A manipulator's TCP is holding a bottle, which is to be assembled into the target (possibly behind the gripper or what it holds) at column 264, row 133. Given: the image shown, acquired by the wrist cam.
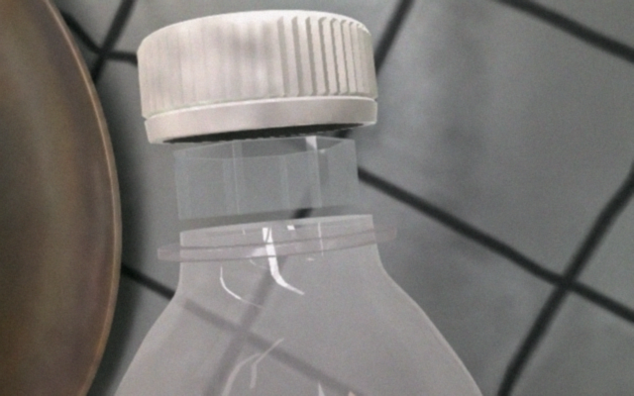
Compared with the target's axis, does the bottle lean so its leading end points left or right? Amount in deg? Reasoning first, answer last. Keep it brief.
Leading end at (262,149)
20 mm back along its center line: (275,299)
If it were straight, that would be at (277,296)
The difference has a component of 1.9 px left
At about 7.47 px/mm, that's 1.9 / 7.47 = 0.3 mm
Its back end leans asin(0.3 / 20) = 1° that way, so its leading end points right
Answer: 1 degree right
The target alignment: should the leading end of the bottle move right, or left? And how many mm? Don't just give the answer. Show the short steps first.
Leading end at (262,149), target at (264,133)
Gap along the axis ≈ 2.0 mm
Pushed straight in, it lands at (261,134)
Its miss has a component of 3.8 px left
Scale that way ≈ 7.64 px/mm
Offset = 3.8 / 7.64 = 0.5 mm
Answer: 0.5 mm right
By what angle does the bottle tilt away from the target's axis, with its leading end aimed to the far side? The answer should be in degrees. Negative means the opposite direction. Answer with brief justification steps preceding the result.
Leading end at (262,149)
20 mm back along its center line: (275,299)
If it were straight, that would be at (277,296)
The difference has a component of 3.4 px to the near side
At about 1.92 px/mm, that's 3.4 / 1.92 = 1.8 mm
Its back end leans asin(1.8 / 20) = 5° that way, so its leading end points to the far side
Answer: 5
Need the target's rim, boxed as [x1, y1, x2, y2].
[162, 122, 362, 143]
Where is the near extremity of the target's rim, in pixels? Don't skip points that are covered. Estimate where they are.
(264,128)
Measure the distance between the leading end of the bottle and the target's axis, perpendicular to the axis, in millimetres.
1.6
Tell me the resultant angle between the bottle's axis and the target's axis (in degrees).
5
